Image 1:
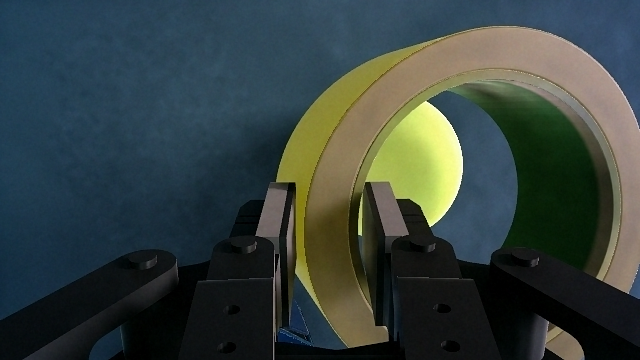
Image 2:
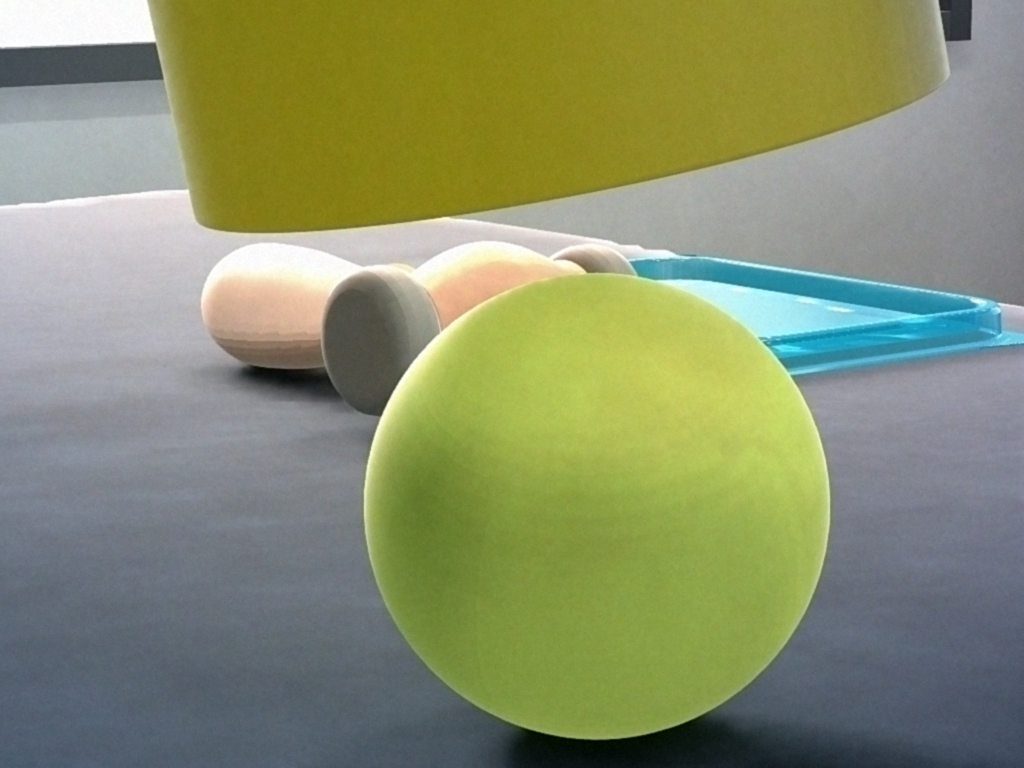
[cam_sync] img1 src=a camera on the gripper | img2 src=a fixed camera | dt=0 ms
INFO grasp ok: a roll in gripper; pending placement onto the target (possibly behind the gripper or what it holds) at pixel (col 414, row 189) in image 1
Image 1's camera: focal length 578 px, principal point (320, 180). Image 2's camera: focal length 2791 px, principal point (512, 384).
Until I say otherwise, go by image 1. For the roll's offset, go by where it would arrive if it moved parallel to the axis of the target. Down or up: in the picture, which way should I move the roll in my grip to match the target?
down
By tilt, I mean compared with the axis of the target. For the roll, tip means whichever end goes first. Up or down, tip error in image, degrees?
Down 11°
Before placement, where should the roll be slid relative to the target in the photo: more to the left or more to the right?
It should be slid more to the right.
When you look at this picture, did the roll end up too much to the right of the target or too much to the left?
left
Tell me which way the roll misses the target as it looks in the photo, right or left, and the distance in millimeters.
Left, 5.2 millimeters
